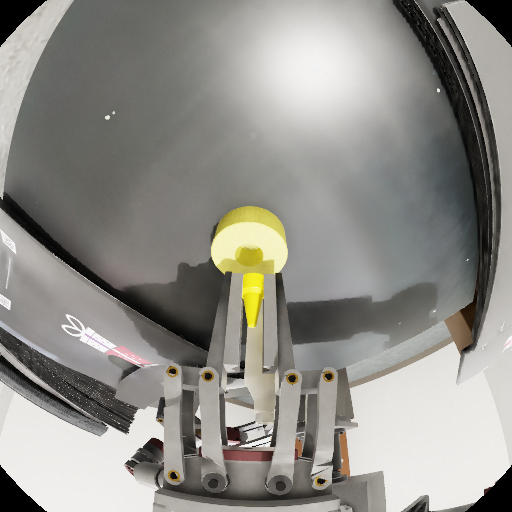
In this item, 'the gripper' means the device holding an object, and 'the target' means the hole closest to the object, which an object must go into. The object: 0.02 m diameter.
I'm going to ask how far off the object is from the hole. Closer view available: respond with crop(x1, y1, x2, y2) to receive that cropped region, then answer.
crop(180, 190, 330, 340)
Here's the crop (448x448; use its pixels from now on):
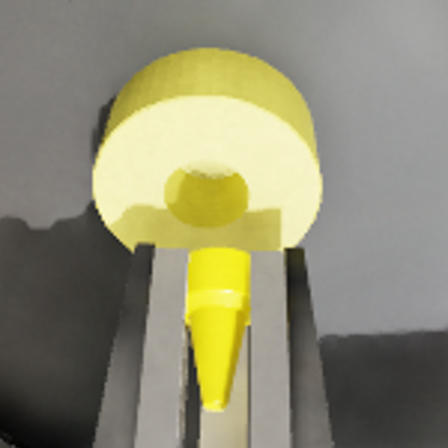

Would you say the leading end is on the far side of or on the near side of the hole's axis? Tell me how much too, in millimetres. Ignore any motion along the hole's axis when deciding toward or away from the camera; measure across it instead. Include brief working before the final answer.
Leading end at [219, 268], hole at [206, 195]
Gap along the axis ≈ 16.6 mm
Pushed straight in, it lands at [221, 221]
Its miss has a component of 24.5 px to the far side
Scale that way ≈ 3.11 px/mm
Offset = 24.5 / 3.11 = 7.9 mm
Answer: far side, 7.9 mm

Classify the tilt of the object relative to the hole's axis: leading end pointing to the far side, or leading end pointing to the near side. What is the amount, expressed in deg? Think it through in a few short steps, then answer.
Leading end at [219, 268]
30 mm back along its center line: [215, 390]
If it were straight, that would be at [214, 373]
The difference has a component of 20.4 px to the far side
At about 2.78 px/mm, that's 20.4 / 2.78 = 7.3 mm
Its back end leans asin(7.3 / 30) = 14° that way, so its leading end points to the near side
Answer: near side, 14°

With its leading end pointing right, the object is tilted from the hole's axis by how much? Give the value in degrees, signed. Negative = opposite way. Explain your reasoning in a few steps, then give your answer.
Leading end at [219, 268]
30 mm back along its center line: [215, 390]
If it were straight, that would be at [214, 373]
The difference has a component of 2.8 px right
At about 4.87 px/mm, that's 2.8 / 4.87 = 0.6 mm
Its back end leans asin(0.6 / 30) = 1° that way, so its leading end points left
Answer: -1
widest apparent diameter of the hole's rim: 87 px
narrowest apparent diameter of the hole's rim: 67 px
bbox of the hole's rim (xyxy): [162, 160, 249, 228]
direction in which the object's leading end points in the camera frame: [0.02, -0.80, 0.60]
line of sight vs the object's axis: 59°
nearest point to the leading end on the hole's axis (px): [202, 242]
